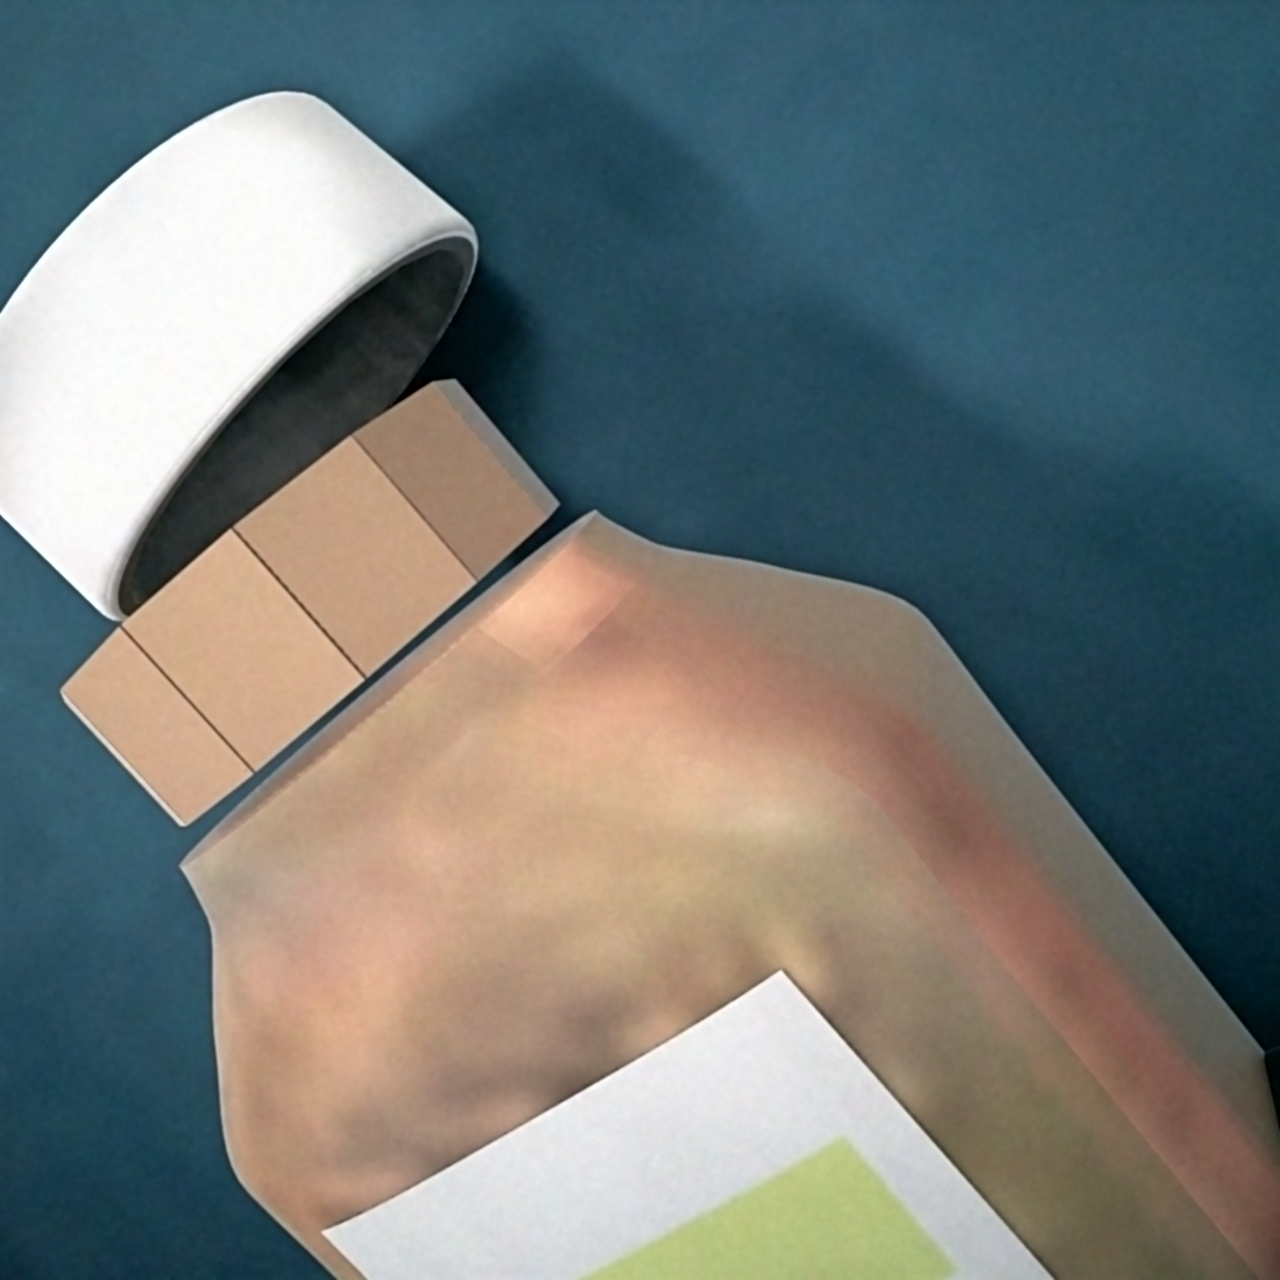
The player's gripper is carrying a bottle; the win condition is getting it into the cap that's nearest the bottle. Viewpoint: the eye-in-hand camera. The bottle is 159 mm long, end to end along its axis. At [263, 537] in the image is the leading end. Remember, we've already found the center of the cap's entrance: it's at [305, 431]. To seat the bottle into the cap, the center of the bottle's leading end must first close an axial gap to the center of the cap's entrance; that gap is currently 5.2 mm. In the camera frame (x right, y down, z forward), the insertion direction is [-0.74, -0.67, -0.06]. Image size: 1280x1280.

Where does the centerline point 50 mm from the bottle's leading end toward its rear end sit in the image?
[705, 1037]

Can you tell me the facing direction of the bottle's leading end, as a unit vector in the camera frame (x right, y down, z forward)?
[-0.64, -0.76, -0.14]

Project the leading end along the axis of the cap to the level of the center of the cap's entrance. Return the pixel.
[208, 488]

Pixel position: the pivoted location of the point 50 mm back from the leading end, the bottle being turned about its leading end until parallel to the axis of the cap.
[776, 995]

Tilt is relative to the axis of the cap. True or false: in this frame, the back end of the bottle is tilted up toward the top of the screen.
False

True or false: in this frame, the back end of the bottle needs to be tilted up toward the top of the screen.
True

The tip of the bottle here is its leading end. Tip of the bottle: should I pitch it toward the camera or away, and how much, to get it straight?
Away, 5°

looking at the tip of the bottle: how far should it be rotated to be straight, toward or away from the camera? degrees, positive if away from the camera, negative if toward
+5°

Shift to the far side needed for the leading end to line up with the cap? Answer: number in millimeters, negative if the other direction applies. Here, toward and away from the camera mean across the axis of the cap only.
10.0

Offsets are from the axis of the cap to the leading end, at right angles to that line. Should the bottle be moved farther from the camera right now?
Yes
